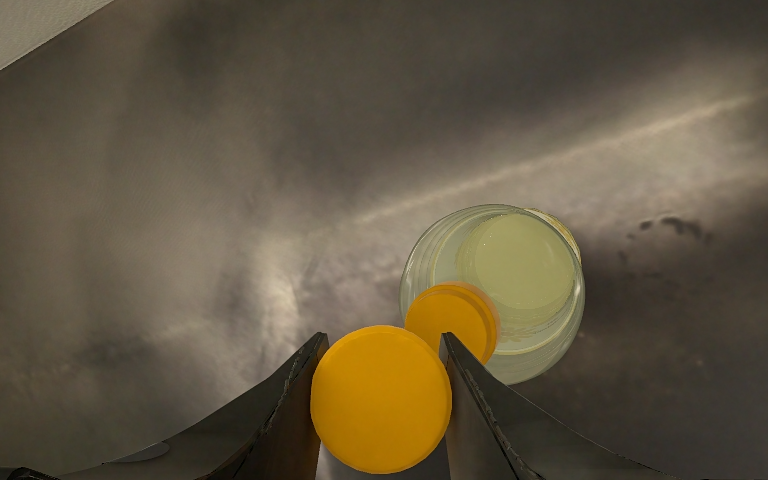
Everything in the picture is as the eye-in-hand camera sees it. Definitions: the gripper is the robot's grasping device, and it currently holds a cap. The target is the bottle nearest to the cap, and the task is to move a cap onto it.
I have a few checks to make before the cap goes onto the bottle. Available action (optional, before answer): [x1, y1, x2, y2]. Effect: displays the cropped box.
[250, 210, 520, 480]
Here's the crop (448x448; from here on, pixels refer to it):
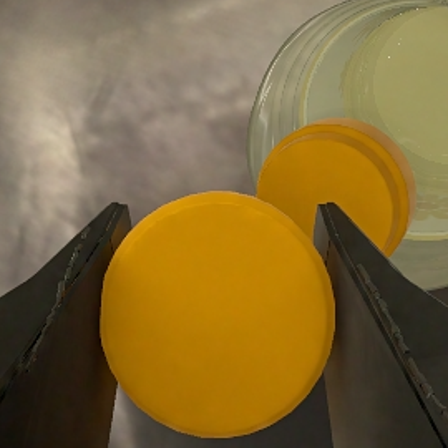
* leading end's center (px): (219, 298)
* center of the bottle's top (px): (322, 209)
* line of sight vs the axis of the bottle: 19°
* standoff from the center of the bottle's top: 36 mm
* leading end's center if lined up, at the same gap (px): (264, 262)
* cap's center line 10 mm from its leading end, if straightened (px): (195, 321)
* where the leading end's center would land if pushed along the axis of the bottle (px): (285, 238)
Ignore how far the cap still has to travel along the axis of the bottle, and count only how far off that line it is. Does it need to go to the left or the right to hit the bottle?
right
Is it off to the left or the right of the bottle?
left
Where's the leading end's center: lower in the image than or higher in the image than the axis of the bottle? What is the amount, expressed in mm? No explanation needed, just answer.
6 mm lower
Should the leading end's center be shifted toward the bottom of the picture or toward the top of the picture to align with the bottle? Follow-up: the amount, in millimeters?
6 mm up
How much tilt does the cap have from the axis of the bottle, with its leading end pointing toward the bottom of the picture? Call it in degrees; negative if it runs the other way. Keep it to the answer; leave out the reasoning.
12
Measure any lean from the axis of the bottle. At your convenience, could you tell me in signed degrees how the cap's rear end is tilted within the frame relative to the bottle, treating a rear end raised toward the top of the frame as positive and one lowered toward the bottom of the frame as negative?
+12°
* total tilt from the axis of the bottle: 22°
